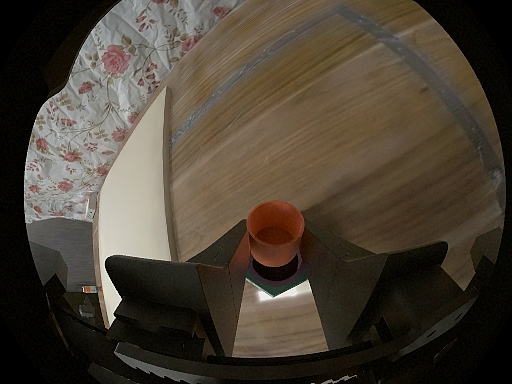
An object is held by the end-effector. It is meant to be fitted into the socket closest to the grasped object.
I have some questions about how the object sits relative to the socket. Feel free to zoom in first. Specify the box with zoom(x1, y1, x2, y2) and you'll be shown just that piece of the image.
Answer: zoom(230, 190, 340, 300)
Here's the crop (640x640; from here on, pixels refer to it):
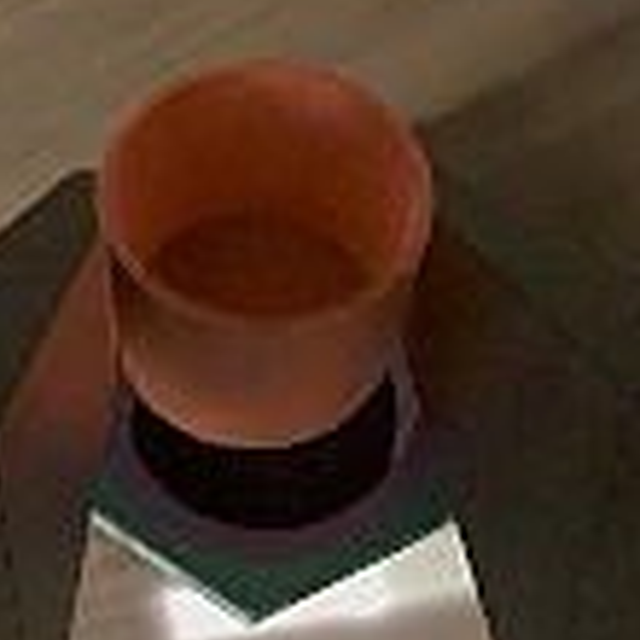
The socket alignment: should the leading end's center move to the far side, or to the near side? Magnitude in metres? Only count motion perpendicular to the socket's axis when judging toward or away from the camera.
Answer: 0.0043 m to the near side
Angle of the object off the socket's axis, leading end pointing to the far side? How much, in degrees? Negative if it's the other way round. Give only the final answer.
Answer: -11
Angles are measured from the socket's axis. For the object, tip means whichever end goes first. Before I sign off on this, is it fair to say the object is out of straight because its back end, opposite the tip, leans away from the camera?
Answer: Yes
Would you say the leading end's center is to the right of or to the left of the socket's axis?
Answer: left
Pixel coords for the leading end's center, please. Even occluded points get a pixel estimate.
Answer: [254, 326]
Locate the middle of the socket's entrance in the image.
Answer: [269, 384]
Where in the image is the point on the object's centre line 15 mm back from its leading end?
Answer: [260, 247]
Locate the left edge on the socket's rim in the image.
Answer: [121, 371]
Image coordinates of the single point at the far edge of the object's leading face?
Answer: [264, 213]
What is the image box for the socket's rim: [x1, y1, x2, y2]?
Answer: [120, 247, 417, 531]
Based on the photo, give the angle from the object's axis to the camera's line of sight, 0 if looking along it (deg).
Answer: 29
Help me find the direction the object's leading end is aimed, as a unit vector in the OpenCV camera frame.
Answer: [0.03, 0.70, 0.71]
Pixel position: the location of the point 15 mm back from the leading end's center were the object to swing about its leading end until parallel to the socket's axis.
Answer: [257, 276]
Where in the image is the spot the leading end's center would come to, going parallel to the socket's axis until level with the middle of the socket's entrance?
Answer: [253, 345]
